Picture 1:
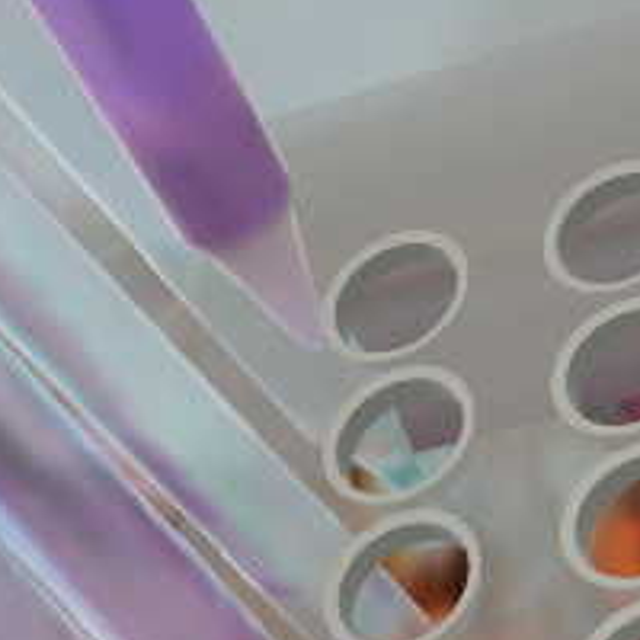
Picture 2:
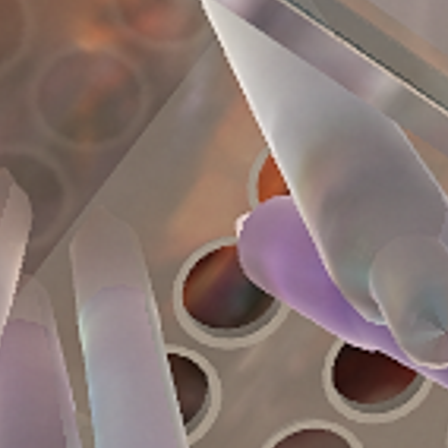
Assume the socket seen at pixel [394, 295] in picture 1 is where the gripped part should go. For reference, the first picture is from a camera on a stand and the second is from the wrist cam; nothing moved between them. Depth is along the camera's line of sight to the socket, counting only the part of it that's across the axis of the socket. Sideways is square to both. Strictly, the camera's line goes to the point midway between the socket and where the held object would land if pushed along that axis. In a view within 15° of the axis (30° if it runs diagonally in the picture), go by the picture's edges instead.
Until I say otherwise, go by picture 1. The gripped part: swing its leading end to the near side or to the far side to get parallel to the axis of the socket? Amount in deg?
13 deg to the far side
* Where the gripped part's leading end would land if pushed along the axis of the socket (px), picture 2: (235, 211)
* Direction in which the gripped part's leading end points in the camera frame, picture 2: [-0.47, -0.09, 0.88]
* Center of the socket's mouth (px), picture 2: (308, 184)
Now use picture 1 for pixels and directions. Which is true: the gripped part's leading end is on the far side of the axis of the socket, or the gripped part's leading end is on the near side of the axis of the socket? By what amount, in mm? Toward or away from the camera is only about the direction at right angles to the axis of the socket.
4 mm to the near side
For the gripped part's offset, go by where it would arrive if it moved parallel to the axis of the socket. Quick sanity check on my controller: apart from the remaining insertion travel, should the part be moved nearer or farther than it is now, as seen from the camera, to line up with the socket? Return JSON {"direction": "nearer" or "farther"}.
{"direction": "farther"}
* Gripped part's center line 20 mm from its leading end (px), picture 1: (210, 164)
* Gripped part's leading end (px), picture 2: (241, 223)
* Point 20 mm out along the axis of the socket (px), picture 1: (290, 150)
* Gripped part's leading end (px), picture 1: (319, 349)
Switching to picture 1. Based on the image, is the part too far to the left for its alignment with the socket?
Yes
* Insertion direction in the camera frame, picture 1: [0.39, 0.56, 0.73]
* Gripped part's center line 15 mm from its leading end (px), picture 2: (283, 243)
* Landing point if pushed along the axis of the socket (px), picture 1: (338, 374)
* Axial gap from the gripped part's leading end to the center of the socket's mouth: 4 mm
